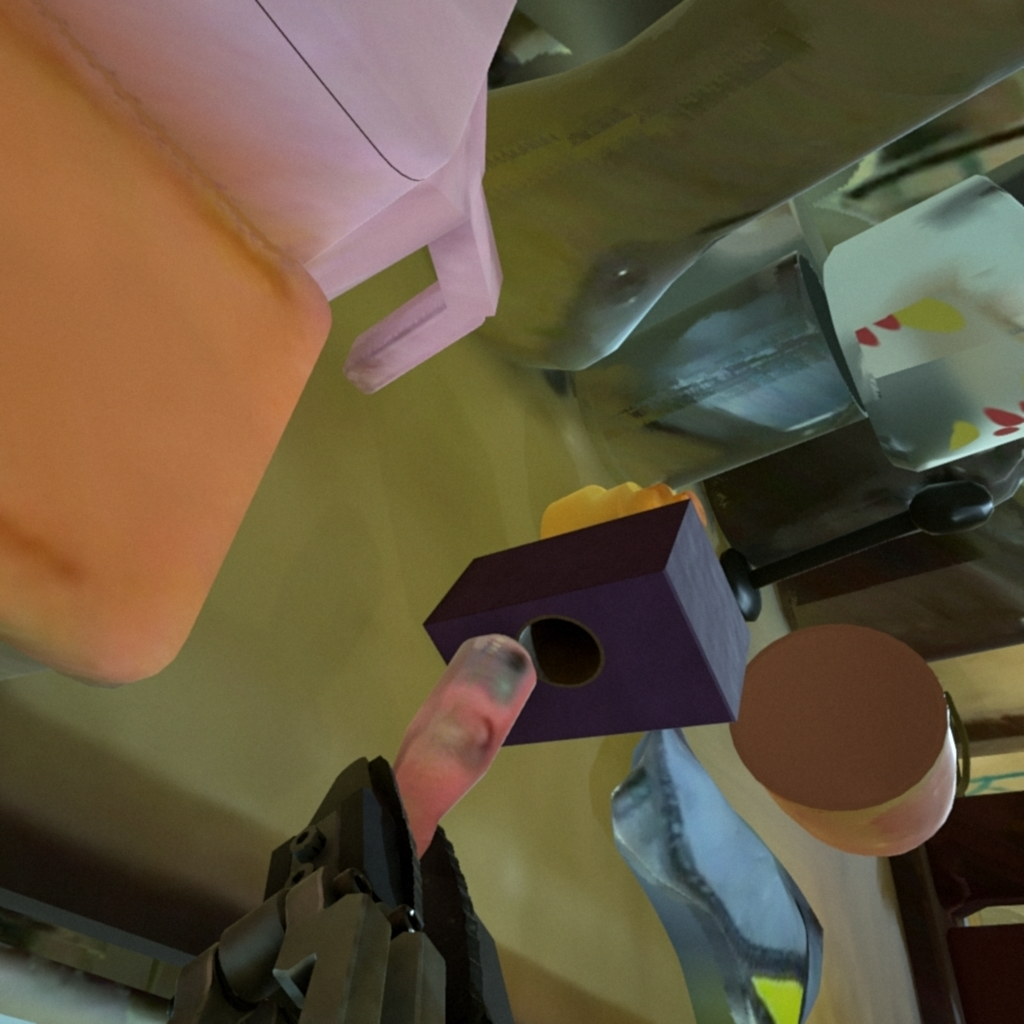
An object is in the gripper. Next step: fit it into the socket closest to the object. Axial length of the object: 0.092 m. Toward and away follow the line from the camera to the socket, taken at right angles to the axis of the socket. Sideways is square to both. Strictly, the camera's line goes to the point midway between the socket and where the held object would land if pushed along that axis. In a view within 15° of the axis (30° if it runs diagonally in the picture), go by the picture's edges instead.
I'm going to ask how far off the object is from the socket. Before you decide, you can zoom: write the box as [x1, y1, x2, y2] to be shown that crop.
[210, 460, 630, 880]
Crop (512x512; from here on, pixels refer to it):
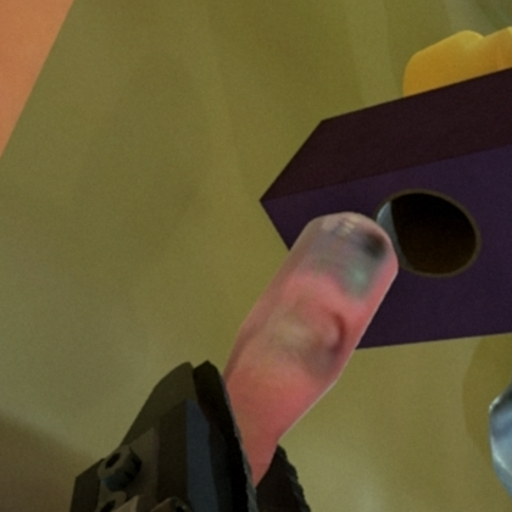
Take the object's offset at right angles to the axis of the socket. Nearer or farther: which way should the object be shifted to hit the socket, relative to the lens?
Farther
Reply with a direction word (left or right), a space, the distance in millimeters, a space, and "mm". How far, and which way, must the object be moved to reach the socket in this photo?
right 13.1 mm
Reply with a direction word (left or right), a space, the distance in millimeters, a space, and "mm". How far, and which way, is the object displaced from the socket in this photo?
left 13.1 mm
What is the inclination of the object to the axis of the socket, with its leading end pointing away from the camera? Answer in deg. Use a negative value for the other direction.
-9
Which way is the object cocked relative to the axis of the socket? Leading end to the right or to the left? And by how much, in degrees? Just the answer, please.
1° right
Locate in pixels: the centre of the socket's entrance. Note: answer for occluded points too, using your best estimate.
(426, 234)
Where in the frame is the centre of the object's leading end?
(359, 236)
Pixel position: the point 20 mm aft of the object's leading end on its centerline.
(317, 304)
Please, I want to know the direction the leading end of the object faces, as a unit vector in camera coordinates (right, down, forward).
[0.43, -0.57, 0.70]
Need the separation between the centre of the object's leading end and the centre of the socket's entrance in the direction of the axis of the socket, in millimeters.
17.1
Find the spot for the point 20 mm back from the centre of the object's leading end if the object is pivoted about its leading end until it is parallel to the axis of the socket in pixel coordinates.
(323, 297)
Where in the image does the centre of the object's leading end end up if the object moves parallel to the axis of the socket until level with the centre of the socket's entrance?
(386, 191)
